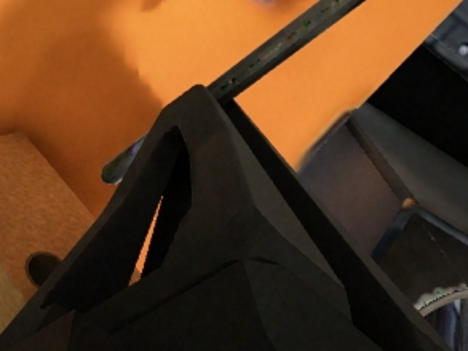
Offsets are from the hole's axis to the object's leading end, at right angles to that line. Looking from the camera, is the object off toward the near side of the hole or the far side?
Far side

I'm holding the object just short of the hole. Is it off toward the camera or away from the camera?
It's off away from the camera.

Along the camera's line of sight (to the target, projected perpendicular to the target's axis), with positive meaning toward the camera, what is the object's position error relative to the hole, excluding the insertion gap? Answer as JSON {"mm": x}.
{"mm": -4.7}

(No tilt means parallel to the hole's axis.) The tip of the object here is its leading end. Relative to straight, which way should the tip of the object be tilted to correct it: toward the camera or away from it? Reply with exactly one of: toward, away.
toward

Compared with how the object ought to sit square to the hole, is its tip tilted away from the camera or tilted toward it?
Away from the camera

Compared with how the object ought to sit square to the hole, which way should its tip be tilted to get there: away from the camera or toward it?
Toward it

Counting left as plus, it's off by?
-1.8 mm

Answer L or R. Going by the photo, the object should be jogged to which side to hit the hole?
L

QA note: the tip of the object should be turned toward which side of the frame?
Right

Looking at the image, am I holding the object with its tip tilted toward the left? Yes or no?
Yes
